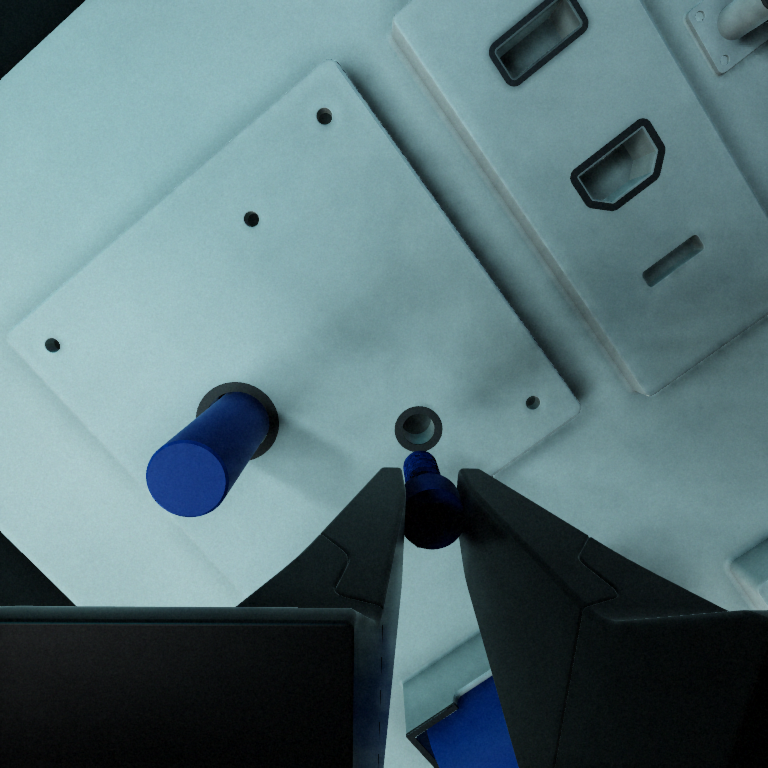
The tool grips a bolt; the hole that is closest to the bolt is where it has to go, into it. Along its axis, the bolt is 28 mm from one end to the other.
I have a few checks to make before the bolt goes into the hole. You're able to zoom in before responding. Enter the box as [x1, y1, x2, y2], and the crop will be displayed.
[360, 400, 500, 540]
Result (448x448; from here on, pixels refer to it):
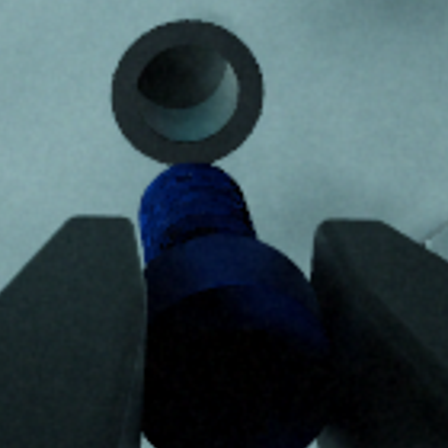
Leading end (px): x=191, y=210
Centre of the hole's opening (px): x=187, y=94
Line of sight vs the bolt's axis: 21°
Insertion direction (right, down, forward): [-0.02, -0.21, 0.98]
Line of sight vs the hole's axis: 18°
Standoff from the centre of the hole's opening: 18 mm
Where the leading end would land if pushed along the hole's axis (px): x=172, y=134
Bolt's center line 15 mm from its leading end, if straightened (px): x=210, y=290
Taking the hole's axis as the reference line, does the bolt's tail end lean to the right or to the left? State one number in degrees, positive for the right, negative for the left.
0
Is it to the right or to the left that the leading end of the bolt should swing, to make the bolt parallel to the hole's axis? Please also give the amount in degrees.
0°
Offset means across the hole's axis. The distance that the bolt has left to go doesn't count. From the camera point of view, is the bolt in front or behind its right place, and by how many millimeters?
Behind, 3 mm
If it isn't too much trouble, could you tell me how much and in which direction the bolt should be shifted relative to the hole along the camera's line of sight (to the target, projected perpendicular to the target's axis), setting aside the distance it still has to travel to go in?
3 mm toward the camera
